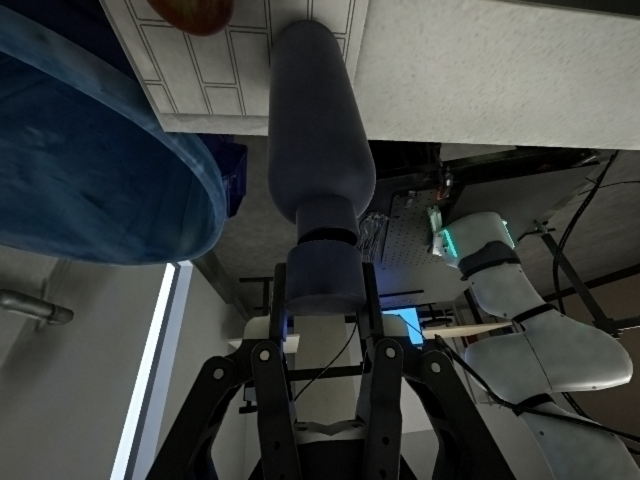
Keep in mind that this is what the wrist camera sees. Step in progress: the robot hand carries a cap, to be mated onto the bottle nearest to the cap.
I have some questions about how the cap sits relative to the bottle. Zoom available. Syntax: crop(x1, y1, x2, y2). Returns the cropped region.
crop(220, 190, 380, 350)
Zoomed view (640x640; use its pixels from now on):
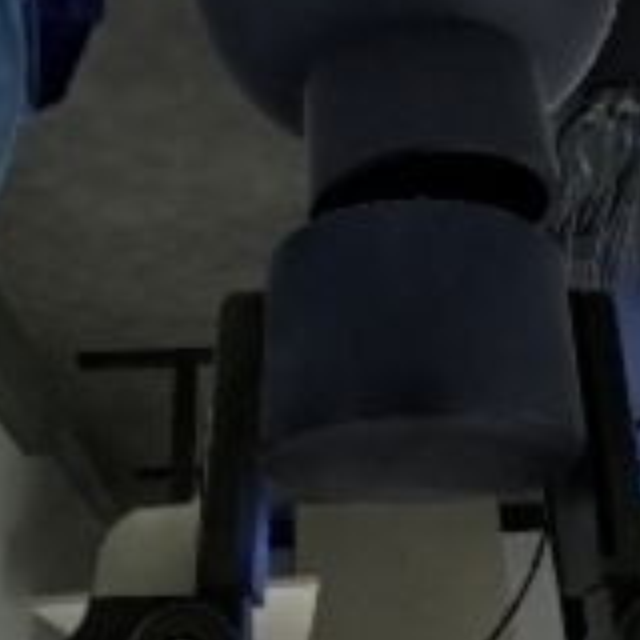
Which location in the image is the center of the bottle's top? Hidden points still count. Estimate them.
[436, 215]
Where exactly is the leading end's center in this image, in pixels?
[414, 273]
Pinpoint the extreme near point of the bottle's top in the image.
[430, 143]
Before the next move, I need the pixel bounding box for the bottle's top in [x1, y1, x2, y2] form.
[308, 142, 564, 272]
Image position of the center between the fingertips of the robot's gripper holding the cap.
[414, 302]
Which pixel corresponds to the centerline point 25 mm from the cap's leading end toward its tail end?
[419, 447]
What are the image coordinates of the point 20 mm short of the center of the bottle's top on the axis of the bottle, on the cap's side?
[453, 346]
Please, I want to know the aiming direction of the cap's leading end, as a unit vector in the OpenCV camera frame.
[-0.02, -0.86, 0.52]
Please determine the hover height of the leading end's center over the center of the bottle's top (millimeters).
7.1 mm
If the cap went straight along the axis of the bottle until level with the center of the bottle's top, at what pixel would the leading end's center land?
[409, 229]
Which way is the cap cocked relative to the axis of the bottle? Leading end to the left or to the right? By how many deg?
right, 4°
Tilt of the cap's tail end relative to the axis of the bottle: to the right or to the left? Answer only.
left
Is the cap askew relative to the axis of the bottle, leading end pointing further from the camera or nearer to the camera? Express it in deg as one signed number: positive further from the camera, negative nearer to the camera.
1
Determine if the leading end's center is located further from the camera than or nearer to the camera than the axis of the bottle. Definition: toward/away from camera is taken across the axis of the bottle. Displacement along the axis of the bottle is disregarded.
further
